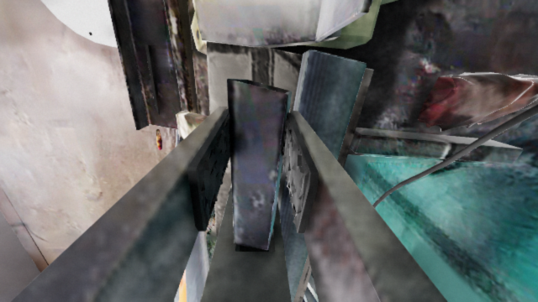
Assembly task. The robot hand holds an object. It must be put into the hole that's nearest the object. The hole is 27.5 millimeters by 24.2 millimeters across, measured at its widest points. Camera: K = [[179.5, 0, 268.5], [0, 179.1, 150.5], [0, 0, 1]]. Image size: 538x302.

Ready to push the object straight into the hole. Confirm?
Not yet. Twist the object 13° counterclockwise, as seen from its tail end. Then guide it straight in.
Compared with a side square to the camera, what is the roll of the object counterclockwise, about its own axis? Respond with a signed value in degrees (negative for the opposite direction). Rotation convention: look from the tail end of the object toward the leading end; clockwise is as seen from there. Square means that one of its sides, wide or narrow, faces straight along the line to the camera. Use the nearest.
-12
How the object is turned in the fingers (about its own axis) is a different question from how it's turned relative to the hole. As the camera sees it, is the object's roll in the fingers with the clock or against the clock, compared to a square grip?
with the clock
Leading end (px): (256, 230)
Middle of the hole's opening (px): (255, 233)
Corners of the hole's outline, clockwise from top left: (239, 217), (272, 218), (275, 251), (234, 251)
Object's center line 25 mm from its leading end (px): (257, 200)
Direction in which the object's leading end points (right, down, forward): [-0.07, 0.93, 0.37]
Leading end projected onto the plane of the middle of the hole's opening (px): (256, 232)
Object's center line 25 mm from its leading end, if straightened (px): (257, 200)
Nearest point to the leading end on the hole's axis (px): (255, 230)
